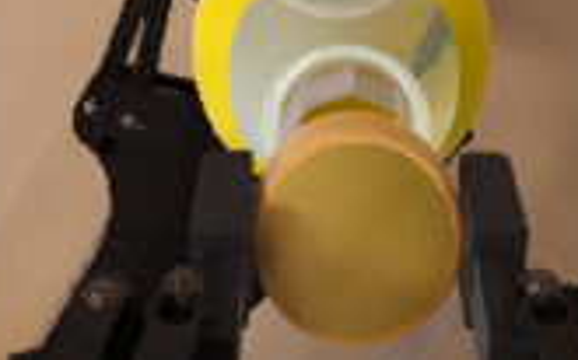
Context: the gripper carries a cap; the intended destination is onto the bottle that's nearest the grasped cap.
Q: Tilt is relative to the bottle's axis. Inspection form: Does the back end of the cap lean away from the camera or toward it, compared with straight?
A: The back end leans 12° toward the camera.
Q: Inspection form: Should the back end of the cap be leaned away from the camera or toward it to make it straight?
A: The back end should be leaned 12° away from the camera.
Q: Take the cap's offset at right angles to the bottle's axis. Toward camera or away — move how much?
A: 2.7 mm away from the camera.
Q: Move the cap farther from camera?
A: Yes
